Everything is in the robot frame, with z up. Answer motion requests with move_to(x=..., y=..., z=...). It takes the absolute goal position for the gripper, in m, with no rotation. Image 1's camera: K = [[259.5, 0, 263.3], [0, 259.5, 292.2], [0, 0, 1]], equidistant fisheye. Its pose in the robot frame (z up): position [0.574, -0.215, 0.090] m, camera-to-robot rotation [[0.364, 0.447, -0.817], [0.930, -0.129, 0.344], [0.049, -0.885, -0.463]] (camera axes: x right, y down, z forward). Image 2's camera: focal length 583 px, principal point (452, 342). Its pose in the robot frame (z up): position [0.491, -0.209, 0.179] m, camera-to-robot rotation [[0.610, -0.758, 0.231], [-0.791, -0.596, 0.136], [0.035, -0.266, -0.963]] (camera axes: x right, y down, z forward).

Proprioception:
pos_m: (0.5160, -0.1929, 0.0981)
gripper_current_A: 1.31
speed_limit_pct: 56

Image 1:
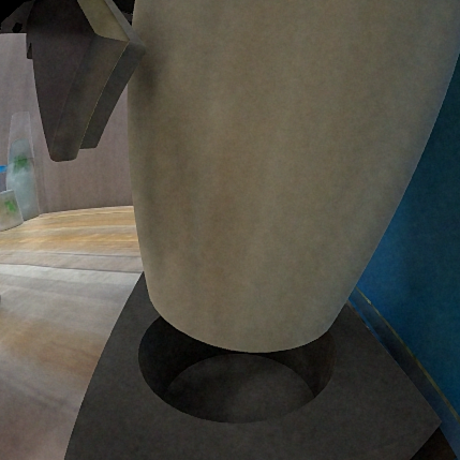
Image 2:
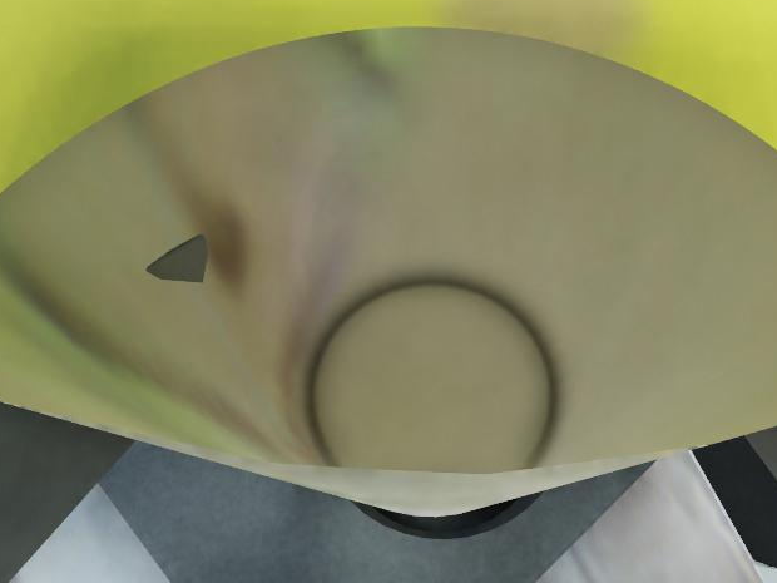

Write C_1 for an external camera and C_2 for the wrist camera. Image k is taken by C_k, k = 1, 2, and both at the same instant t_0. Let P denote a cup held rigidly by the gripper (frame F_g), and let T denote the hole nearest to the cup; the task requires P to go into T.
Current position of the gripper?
(0.5160, -0.1929, 0.0981)

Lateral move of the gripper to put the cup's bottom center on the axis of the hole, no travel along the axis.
move_to(x=0.5174, y=-0.1953, z=0.0981)

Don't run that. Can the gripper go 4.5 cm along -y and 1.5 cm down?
move_to(x=0.5160, y=-0.2379, z=0.0831)
